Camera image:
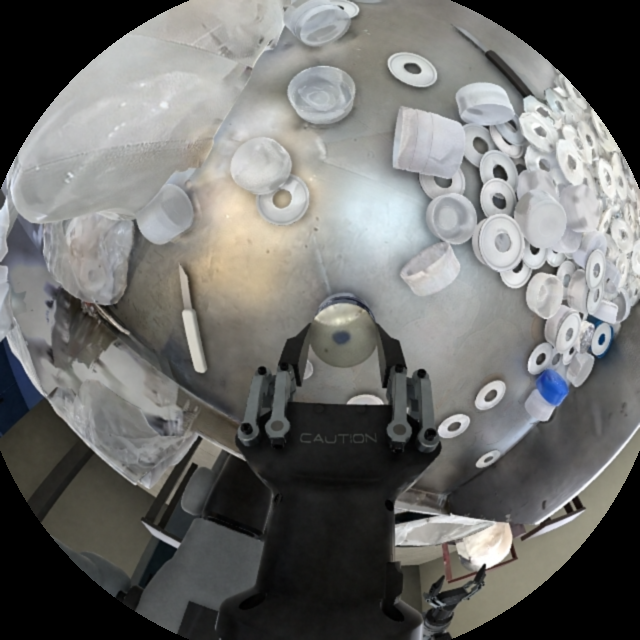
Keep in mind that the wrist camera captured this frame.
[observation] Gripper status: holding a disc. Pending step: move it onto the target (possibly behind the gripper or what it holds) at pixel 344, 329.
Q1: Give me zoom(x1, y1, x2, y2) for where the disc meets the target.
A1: zoom(250, 210, 410, 370)
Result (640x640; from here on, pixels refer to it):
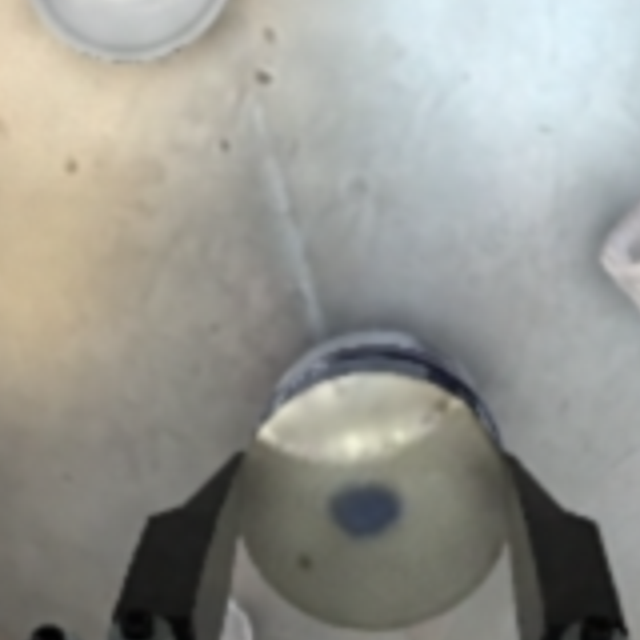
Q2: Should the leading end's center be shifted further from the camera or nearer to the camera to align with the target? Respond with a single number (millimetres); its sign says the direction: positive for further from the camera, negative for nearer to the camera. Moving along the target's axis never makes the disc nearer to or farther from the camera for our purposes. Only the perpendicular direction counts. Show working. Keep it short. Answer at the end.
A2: Leading end at [374, 506], target at [376, 477]
Gap along the axis ≈ 28.4 mm
Pushed straight on, it lands at [375, 454]
Its miss has a component of 23.5 px nearer to the camera
Scale that way ≈ 3.9 px/mm
Offset = 23.5 / 3.9 = 6.0 mm
Answer: +6.0
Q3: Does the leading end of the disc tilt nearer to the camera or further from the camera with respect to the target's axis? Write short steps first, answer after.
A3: If it were straight, the disc would be seen about 25° from end-on
It's seen about 22° from end-on
Its tail end leans 25 - 22 = 3° nearer to the camera, so its leading end points further from the camera
Answer: further
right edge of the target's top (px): [506, 480]
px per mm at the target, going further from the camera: 3.9
